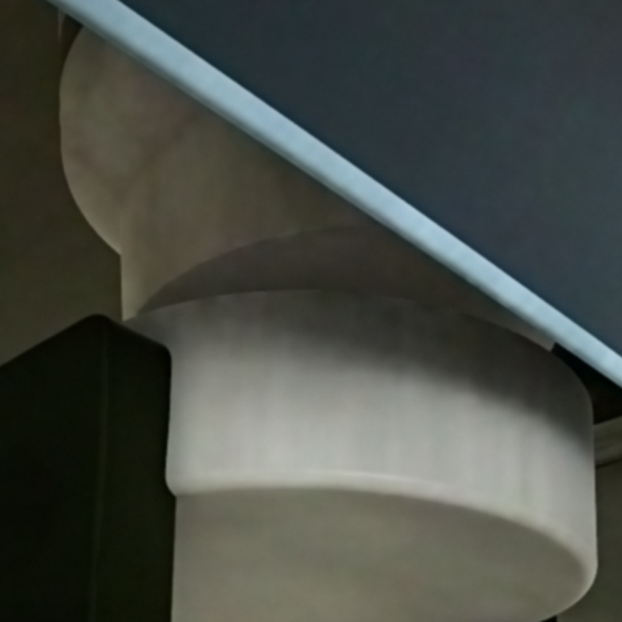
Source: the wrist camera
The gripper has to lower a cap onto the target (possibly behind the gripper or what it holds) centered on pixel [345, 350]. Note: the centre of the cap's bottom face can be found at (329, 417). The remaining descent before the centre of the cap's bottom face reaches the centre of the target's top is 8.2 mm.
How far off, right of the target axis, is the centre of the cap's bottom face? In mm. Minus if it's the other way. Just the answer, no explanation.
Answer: -2.0
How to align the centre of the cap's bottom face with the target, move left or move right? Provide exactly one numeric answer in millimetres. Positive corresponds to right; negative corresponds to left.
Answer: 2.0
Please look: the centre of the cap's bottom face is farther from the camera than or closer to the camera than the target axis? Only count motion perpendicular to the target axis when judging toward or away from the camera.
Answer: closer
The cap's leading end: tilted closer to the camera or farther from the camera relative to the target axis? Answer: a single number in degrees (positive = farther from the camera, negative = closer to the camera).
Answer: -2.4
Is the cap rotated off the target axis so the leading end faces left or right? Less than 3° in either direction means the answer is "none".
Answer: right
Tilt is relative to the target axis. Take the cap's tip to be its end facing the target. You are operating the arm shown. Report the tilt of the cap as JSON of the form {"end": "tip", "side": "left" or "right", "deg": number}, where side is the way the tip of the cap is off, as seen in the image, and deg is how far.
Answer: {"end": "tip", "side": "right", "deg": 7.5}
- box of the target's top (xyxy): [127, 227, 561, 444]
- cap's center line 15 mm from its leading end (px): (321, 576)
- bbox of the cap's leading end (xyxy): [61, 288, 592, 507]
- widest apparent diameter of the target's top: 436 px
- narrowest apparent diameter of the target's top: 215 px
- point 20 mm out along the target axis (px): (365, 547)
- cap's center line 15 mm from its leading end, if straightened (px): (344, 573)
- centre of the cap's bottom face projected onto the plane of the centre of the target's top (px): (321, 338)
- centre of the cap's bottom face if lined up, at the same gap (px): (353, 428)
